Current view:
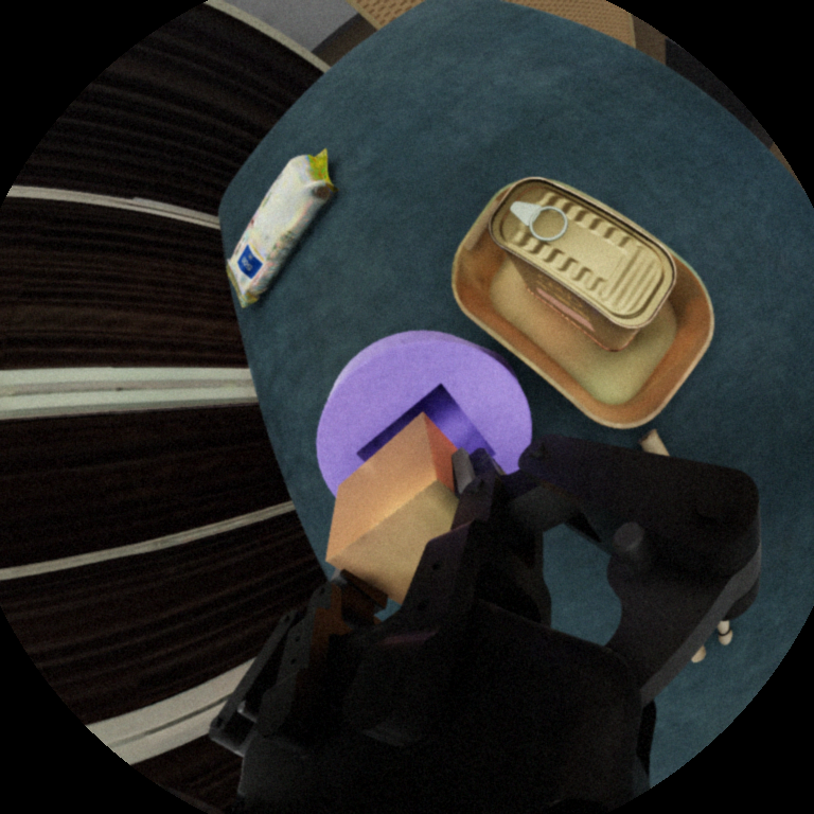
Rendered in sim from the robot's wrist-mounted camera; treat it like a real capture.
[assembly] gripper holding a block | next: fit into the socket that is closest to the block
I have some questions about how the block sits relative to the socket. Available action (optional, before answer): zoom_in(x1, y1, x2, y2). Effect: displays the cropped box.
zoom_in(270, 330, 570, 630)
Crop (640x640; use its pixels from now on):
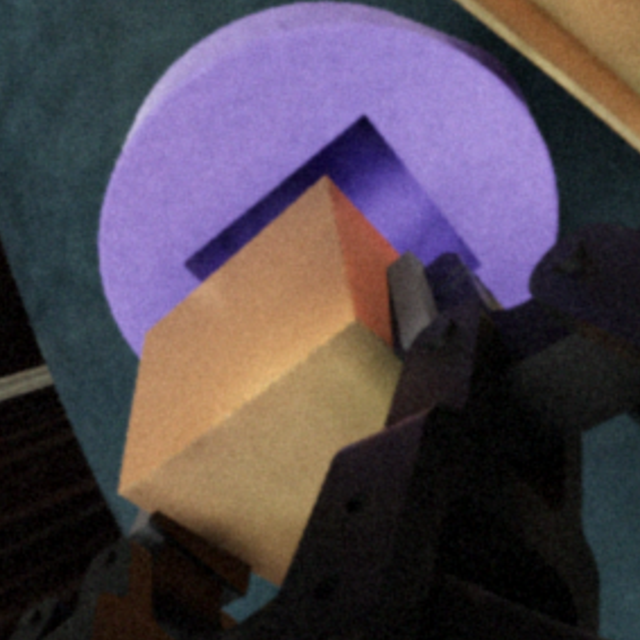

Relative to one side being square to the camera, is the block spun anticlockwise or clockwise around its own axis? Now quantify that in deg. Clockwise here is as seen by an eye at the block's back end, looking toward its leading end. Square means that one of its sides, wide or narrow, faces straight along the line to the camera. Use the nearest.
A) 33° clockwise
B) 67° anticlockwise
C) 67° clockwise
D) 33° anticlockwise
D

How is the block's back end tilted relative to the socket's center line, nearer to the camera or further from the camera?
nearer

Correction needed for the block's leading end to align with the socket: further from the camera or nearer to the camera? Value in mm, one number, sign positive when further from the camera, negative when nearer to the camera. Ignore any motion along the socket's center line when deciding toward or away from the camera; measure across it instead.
-0.5

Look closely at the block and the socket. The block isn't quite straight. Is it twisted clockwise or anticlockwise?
anticlockwise

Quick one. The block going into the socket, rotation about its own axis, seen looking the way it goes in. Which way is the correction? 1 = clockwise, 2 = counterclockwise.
1

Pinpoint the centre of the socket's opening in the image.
(339, 264)

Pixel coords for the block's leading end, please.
(309, 329)

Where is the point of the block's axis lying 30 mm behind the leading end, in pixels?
(326, 418)

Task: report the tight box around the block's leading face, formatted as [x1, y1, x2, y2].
[142, 174, 467, 448]

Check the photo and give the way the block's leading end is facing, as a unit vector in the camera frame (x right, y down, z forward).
[-0.08, -0.34, 0.94]

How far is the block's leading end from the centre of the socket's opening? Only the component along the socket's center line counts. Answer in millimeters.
22.8 mm

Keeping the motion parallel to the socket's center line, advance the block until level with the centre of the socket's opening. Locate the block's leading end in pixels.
(299, 276)
